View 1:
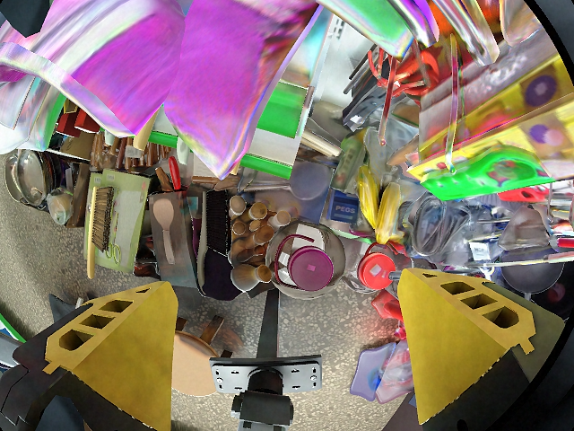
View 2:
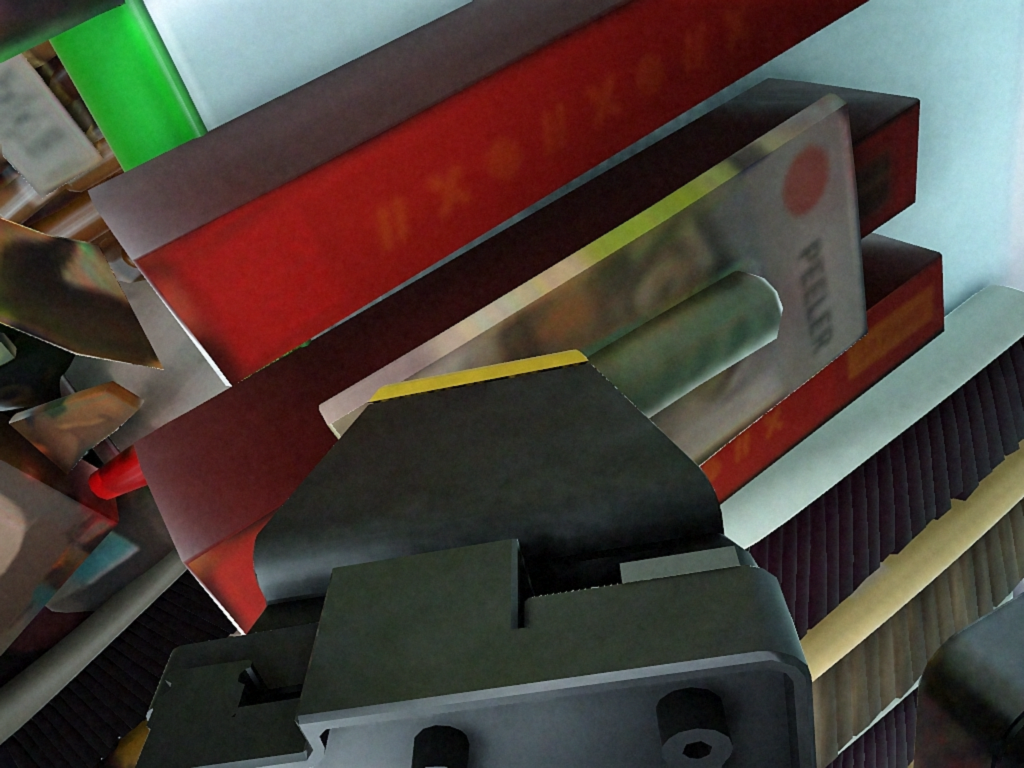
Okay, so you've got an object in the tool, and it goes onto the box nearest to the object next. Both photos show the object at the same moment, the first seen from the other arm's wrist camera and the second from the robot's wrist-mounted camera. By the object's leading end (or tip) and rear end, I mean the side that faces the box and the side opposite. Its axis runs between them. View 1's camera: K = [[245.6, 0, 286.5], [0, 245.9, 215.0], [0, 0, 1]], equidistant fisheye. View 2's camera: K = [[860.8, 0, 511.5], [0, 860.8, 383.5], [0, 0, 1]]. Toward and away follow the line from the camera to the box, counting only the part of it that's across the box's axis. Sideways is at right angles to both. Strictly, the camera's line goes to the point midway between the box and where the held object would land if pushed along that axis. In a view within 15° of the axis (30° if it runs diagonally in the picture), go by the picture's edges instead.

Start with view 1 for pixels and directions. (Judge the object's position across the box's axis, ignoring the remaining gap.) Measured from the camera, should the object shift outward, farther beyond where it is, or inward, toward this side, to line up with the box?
Outward

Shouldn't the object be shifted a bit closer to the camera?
No

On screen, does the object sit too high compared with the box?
Yes
